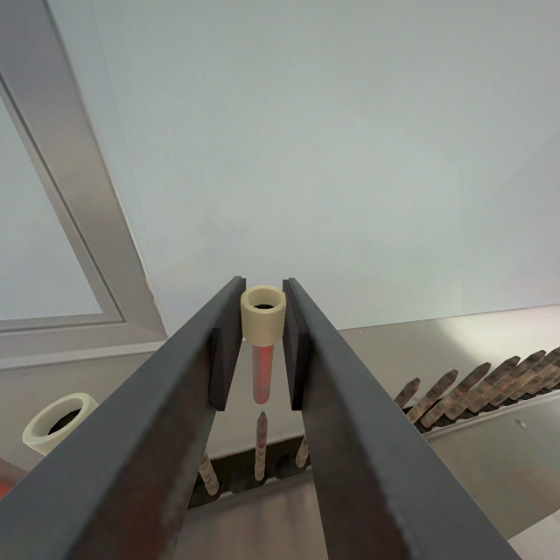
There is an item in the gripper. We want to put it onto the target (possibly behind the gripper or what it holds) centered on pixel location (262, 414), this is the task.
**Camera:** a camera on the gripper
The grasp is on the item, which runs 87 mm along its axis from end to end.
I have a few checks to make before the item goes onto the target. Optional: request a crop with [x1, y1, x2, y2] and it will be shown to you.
[210, 350, 310, 450]
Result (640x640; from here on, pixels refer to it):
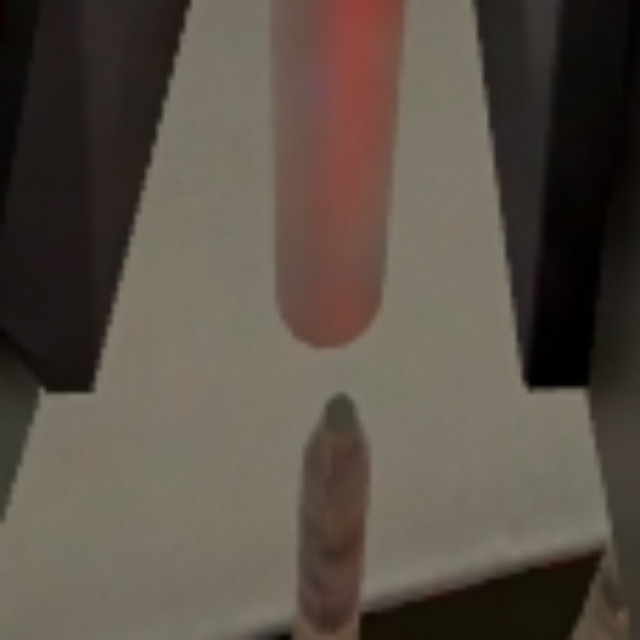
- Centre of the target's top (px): (339, 414)
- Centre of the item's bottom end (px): (330, 286)
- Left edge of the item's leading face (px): (275, 286)
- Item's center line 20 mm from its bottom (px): (333, 186)
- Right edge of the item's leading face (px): (384, 286)
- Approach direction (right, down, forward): [-0.08, 0.88, 0.48]
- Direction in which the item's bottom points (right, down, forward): [-0.07, 0.86, 0.50]
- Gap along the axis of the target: 22 mm
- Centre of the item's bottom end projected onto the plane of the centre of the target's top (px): (325, 385)
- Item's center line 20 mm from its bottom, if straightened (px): (334, 181)
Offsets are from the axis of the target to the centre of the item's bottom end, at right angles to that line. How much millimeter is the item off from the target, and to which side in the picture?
2 mm to the left
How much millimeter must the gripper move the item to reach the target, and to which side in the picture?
2 mm to the right
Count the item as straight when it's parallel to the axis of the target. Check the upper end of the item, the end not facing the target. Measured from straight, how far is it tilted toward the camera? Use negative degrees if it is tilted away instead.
2°
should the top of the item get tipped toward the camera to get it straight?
no
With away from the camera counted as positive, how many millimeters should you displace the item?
-3 mm
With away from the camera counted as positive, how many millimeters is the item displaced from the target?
3 mm
